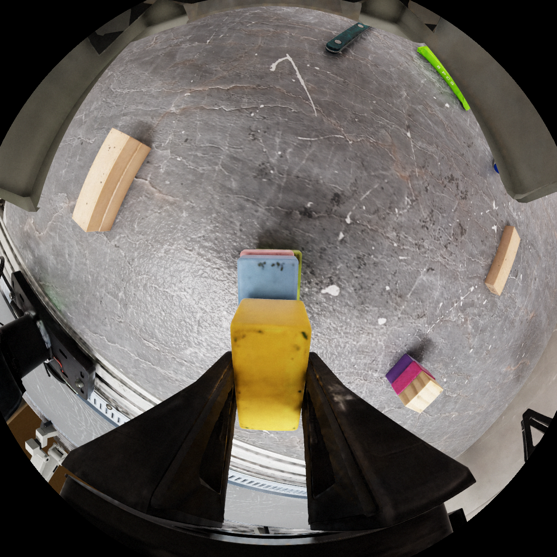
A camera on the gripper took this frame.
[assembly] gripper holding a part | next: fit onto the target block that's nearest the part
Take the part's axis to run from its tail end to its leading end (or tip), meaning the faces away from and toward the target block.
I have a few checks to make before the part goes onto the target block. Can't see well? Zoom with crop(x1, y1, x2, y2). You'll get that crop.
crop(160, 200, 400, 440)
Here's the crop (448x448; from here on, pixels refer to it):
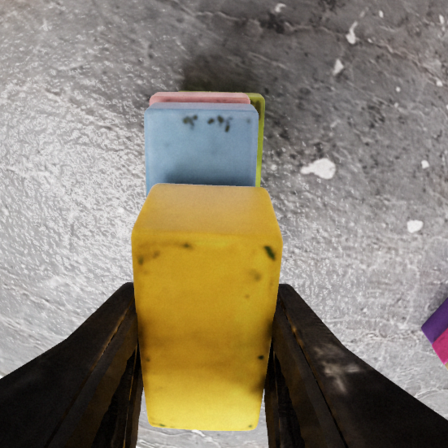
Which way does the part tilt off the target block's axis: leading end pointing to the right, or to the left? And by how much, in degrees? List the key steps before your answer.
Leading end at (207, 283)
20 mm back along its center line: (205, 329)
If it were straight, that would be at (205, 329)
The difference has a component of 0.2 px to the left
At about 4.33 px/mm, that's 0.2 / 4.33 = 0.0 mm
Its tail end leans asin(0.0 / 20) = 0° that way
Answer: 0°
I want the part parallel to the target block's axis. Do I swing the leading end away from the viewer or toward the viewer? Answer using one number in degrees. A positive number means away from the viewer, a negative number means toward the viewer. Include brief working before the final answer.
Leading end at (207, 283)
20 mm back along its center line: (205, 329)
If it were straight, that would be at (205, 329)
The difference has a component of 0.0 px toward the viewer
At about 3.2 px/mm, that's 0.0 / 3.2 = 0.0 mm
Its tail end leans asin(0.0 / 20) = 0° that way
Answer: 0
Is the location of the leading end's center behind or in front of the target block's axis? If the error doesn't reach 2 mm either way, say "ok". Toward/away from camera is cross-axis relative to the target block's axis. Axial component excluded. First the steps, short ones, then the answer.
Leading end at (207, 283), target block at (199, 224)
Gap along the axis ≈ 3.4 mm
Pushed straight on, it lands at (207, 276)
Its miss has a component of 51.9 px away from the viewer
Scale that way ≈ 3.17 px/mm
Offset = 51.9 / 3.17 = 16.4 mm
Answer: behind
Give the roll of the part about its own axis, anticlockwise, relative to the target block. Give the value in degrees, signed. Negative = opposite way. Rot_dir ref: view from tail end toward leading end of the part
-1
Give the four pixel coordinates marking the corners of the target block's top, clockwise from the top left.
(142, 108), (260, 110), (248, 315), (151, 313)
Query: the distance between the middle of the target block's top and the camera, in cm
10.6 cm
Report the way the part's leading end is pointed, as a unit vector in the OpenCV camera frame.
[-0.01, -0.23, 0.97]
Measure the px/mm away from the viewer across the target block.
3.4
